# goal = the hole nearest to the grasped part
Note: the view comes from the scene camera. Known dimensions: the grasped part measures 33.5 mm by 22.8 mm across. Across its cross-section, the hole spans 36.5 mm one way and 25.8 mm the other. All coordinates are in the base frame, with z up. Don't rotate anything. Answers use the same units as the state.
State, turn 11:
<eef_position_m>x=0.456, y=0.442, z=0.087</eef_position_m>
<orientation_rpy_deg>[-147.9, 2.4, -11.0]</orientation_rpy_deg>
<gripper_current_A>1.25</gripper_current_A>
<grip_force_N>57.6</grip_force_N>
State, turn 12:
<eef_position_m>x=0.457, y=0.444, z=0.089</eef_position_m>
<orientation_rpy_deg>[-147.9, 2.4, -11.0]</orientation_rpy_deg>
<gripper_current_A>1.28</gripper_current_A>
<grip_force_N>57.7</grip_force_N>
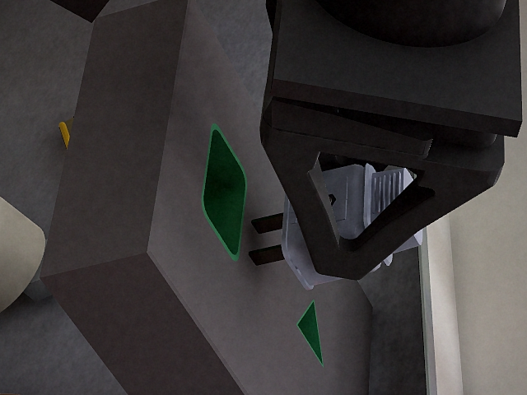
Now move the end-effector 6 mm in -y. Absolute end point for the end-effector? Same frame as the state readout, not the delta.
x=0.457, y=0.438, z=0.089
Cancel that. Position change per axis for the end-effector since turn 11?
x=0.001, y=0.002, z=0.002
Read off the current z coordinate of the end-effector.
0.089
